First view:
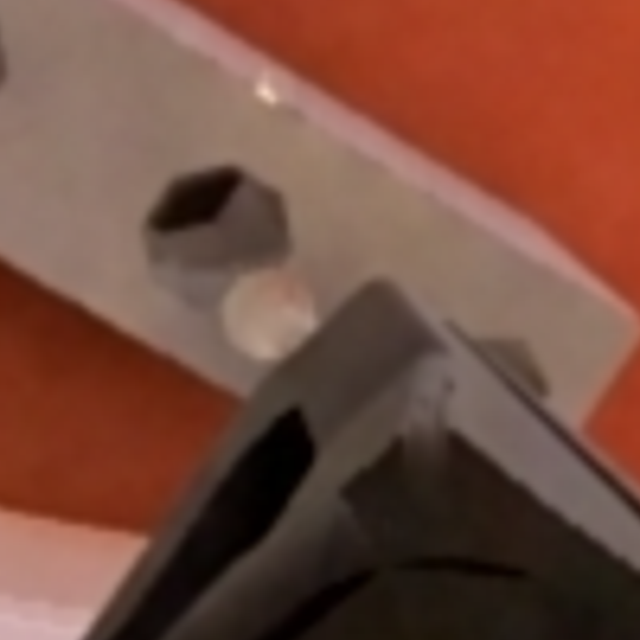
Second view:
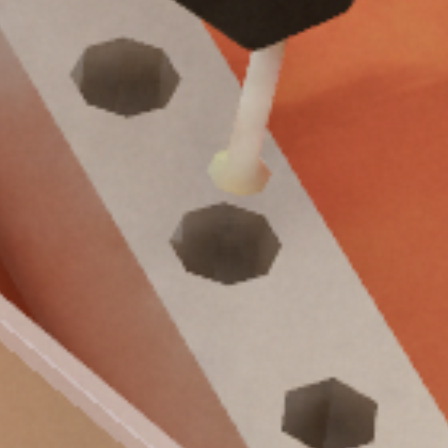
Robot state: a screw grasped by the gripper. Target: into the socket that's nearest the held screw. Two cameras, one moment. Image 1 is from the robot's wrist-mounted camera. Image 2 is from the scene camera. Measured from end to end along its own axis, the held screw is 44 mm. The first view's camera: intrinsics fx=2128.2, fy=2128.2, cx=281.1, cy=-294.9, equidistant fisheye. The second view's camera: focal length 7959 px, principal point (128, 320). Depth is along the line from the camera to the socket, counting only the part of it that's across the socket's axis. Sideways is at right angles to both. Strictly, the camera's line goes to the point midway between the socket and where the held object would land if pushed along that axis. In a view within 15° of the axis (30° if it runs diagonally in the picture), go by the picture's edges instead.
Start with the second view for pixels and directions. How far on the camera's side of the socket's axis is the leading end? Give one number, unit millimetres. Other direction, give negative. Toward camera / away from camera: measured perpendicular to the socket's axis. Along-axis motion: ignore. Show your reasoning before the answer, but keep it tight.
The second view: leading end at (237, 180), socket at (225, 243)
The first view: leading end at (264, 310), socket at (217, 238)
Let g be the gap along the axis, d the offset away from the second view's camera, and s the offset to the right in the second view
s ≈ 0.4 mm
In the second view it looks 8.1 mm out along the axis: 0.68 g + 0.73 d = 8.1
In the first view it looks 7.3 mm out along the axis: 0.34 g - 0.94 d + 0.05 s = 7.3
Solving: g = 14.6 mm, d = -2.5 mm
=> +2.5
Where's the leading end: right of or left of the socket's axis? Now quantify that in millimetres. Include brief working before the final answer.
Leading end at (237, 180), socket at (225, 243)
Gap along the axis ≈ 14.6 mm
Pushed straight in, it lands at (227, 258)
Its miss has a component of 3.3 px right
Scale that way ≈ 7.9 px/mm
Offset = 3.3 / 7.9 = 0.4 mm
=> right, 0.4 mm
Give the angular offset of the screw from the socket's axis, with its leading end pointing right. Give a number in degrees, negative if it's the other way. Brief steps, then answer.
Leading end at (237, 180)
20 mm back along its center line: (266, 60)
If it were straight, that would be at (251, 69)
The difference has a component of 13.1 px right
At about 8.11 px/mm, that's 13.1 / 8.11 = 1.6 mm
Its tail end leans asin(1.6 / 20) = 5° that way, so its leading end points left
=> -5
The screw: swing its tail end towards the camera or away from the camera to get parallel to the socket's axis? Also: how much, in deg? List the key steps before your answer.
If it were straight, the screw would be seen about 43° from end-on
It's seen about 50° from end-on
Its tail end leans 50 - 43 = 7° away from the camera, so its leading end points towards the camera
=> towards, 7°
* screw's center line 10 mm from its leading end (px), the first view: (291, 334)
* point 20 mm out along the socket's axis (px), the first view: (259, 308)
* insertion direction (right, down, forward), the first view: [-0.20, -0.05, 0.98]
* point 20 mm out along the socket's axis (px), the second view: (239, 135)
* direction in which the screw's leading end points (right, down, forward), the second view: [-0.17, 0.73, 0.66]
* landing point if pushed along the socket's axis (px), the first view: (233, 259)
